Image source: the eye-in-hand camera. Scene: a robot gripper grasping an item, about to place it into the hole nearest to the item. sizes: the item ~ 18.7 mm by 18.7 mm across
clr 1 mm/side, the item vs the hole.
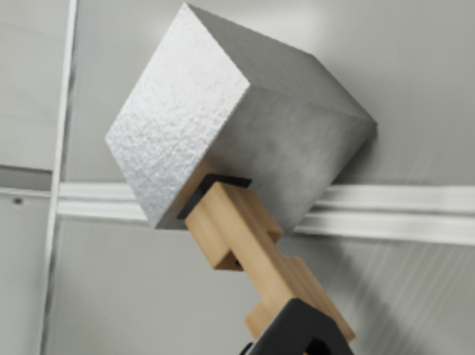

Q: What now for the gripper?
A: Twist the item 6 deg anticlockwise, as seen from its back end. Then push it straight in.

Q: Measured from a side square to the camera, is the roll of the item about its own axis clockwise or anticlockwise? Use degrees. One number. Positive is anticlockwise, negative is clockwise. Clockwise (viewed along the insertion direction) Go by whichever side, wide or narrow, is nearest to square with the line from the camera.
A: 30

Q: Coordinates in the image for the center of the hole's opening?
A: [215, 198]

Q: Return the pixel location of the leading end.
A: [218, 204]

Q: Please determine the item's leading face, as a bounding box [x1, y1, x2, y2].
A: [181, 179, 253, 226]

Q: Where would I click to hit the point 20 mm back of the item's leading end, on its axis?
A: [247, 248]

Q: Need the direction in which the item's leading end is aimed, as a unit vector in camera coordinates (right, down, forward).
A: [-0.52, -0.66, 0.53]

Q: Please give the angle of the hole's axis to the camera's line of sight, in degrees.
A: 55

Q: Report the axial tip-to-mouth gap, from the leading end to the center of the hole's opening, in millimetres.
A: 2

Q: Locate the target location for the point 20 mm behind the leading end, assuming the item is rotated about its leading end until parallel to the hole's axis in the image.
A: [246, 248]

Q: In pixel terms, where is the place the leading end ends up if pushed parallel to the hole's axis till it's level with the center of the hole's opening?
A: [215, 199]

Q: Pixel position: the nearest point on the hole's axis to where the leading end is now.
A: [218, 203]
